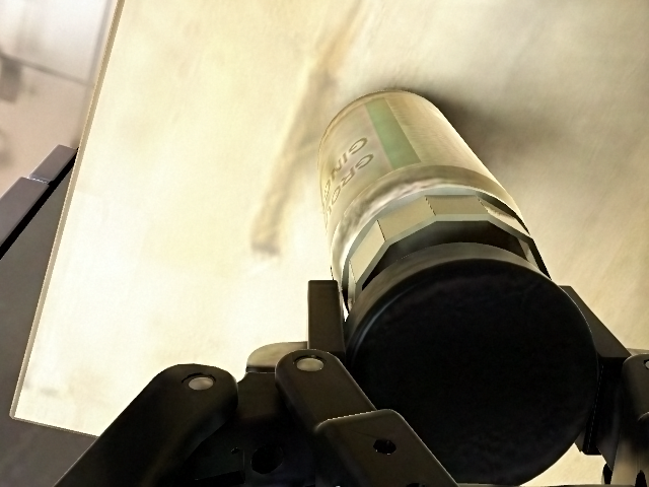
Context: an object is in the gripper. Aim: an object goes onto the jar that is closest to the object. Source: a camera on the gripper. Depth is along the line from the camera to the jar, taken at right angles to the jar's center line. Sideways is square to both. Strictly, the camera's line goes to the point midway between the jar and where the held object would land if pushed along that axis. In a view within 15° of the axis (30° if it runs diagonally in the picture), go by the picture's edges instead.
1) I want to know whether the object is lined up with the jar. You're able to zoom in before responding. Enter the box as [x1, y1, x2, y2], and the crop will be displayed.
[270, 80, 620, 430]
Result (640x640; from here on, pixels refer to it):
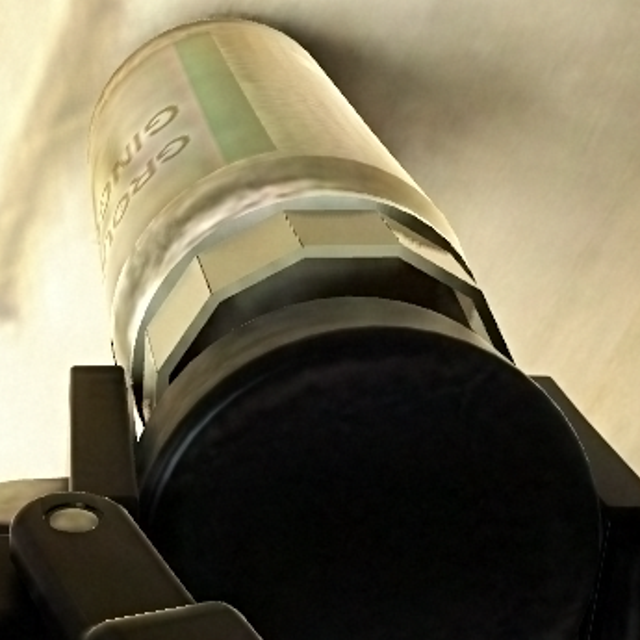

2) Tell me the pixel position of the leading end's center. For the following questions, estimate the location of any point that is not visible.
(339, 503)

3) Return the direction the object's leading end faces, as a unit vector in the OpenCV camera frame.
[-0.03, -0.22, 0.97]

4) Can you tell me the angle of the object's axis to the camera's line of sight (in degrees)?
25°

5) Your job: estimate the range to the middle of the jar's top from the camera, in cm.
15.2 cm

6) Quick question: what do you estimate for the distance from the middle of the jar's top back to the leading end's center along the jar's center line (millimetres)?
7.1 mm

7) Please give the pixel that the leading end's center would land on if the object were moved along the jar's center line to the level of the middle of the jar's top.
(324, 469)

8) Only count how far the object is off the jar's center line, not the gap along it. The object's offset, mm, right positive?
-3.7 mm

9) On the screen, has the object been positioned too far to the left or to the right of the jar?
It has been positioned too far to the left.

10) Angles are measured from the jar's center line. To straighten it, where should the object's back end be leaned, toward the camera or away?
It should be leaned away from the camera.

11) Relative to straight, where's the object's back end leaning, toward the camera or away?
It's leaning toward the camera.

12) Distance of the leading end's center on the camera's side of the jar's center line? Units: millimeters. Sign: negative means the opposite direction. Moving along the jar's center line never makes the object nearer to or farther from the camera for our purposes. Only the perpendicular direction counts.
-6.7

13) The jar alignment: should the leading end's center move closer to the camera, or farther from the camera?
Closer
